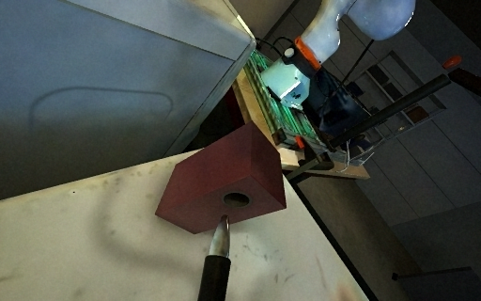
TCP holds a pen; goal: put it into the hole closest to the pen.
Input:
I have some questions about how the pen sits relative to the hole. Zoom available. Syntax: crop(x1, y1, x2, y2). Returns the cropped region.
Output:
crop(140, 131, 310, 301)
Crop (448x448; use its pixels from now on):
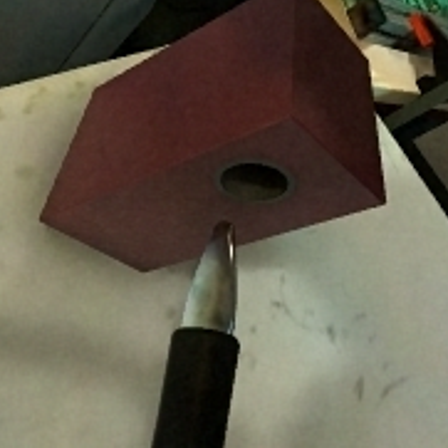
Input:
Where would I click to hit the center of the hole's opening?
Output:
(254, 182)
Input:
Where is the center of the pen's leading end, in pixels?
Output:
(225, 223)
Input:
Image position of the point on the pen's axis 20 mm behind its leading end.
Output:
(205, 342)
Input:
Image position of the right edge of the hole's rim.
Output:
(288, 186)
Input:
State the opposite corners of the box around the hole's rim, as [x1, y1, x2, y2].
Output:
[220, 163, 288, 200]
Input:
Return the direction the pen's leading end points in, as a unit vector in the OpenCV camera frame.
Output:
[0.10, -0.73, 0.68]
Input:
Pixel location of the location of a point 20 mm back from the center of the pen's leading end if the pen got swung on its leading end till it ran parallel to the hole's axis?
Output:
(209, 341)
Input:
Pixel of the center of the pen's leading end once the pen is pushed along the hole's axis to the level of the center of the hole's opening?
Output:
(230, 184)
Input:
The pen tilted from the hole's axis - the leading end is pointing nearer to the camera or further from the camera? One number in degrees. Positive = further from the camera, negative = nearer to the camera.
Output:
-4
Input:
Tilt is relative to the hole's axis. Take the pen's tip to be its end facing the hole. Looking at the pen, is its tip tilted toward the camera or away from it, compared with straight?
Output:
toward
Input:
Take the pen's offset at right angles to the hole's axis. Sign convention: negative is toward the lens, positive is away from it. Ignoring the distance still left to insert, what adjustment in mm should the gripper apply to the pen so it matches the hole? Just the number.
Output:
-1.7
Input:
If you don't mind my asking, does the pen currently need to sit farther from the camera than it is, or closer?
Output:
closer
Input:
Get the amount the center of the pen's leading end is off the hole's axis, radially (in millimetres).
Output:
5.0
